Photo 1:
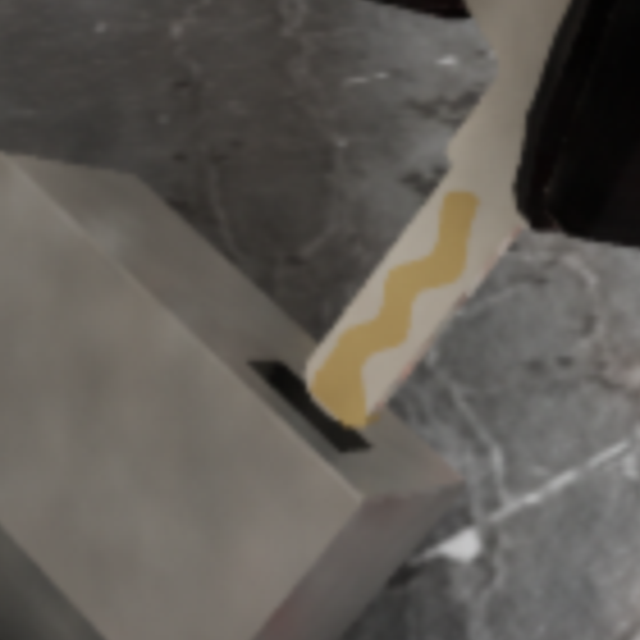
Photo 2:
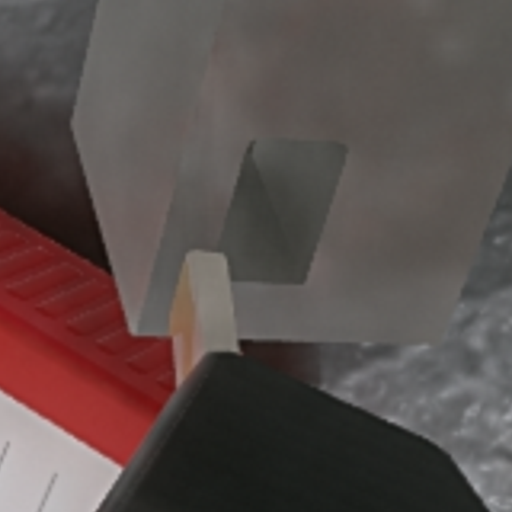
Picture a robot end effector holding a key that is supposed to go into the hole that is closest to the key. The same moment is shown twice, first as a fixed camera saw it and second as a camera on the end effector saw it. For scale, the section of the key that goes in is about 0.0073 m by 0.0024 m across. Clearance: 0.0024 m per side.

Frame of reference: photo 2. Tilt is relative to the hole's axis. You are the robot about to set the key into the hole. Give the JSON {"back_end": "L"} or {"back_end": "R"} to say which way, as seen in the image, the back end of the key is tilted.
{"back_end": "L"}
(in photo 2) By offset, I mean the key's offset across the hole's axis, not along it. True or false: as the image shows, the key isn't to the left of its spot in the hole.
False
